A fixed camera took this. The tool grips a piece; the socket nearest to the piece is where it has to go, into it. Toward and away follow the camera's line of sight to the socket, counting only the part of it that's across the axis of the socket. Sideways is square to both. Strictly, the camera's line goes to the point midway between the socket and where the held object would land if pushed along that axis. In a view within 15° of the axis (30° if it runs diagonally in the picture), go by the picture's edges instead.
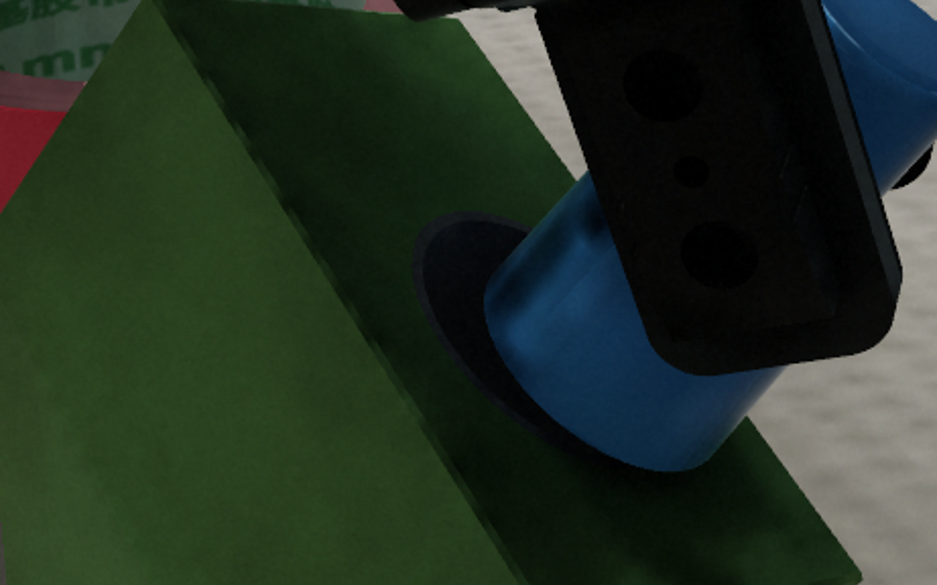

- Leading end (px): x=601, y=362
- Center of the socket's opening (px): x=551, y=334
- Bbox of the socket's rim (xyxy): [423, 220, 677, 458]
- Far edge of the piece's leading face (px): x=647, y=312
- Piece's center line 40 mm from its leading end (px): x=847, y=84
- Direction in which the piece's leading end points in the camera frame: [-0.45, 0.68, 0.58]
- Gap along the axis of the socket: 1.2 mm
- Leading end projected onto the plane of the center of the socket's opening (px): x=594, y=370
